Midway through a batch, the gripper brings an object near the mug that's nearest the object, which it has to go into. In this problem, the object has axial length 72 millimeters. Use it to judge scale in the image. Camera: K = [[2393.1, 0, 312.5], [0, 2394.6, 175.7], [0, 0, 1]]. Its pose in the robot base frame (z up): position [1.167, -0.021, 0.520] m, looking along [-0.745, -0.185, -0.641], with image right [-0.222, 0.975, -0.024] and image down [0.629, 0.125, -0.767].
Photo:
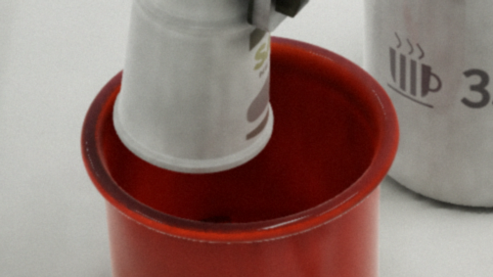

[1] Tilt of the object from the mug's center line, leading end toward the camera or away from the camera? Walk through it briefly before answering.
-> Leading end at [193, 120]
30 mm back along its center line: [199, 39]
If it were straight, that would be at [187, 36]
The difference has a component of 3.1 px toward the camera
At about 2.15 px/mm, that's 3.1 / 2.15 = 1.4 mm
Its upper end leans asin(1.4 / 30) = 3° that way, so its leading end points away from the camera
Answer: away
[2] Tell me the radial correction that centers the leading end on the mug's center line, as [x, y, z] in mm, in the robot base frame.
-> [-7.5, 11.8, 0.0]
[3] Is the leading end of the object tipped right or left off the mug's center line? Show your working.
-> Leading end at [193, 120]
30 mm back along its center line: [199, 39]
If it were straight, that would be at [187, 36]
The difference has a component of 11.9 px right
At about 3.61 px/mm, that's 11.9 / 3.61 = 3.3 mm
Its upper end leans asin(3.3 / 30) = 6° that way, so its leading end points left
Answer: left
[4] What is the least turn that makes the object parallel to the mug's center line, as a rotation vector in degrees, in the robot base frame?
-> [7, -1, 0]
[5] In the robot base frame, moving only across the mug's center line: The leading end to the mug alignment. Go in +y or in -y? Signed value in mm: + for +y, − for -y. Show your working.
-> Move right ≈ 13.4 mm, along [-0.29, 0.96, 0.00]
Move away from the camera ≈ 3.8 mm, along [-0.96, -0.29, 0.00]
y: 13.4 × 0.96 + 3.8 × -0.29 = 11.8 mm
Answer: 11.8
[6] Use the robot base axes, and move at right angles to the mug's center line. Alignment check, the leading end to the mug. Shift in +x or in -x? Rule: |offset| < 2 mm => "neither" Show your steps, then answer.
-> Move right ≈ 13.4 mm, along [-0.29, 0.96, 0.00]
Move away from the camera ≈ 3.8 mm, along [-0.96, -0.29, 0.00]
x: 13.4 × -0.29 + 3.8 × -0.96 = -7.5 mm
Answer: -x
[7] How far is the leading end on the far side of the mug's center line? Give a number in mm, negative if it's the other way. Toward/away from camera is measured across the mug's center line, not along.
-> -3.8
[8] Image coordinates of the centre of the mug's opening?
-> [240, 128]
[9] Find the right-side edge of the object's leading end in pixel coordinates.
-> [272, 122]
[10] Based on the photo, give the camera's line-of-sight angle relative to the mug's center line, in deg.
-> 51
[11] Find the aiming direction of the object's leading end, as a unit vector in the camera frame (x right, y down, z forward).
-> [-0.09, 0.74, 0.67]
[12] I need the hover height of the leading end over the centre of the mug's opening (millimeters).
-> 7.1
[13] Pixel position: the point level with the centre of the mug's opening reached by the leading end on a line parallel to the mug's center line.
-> [194, 140]
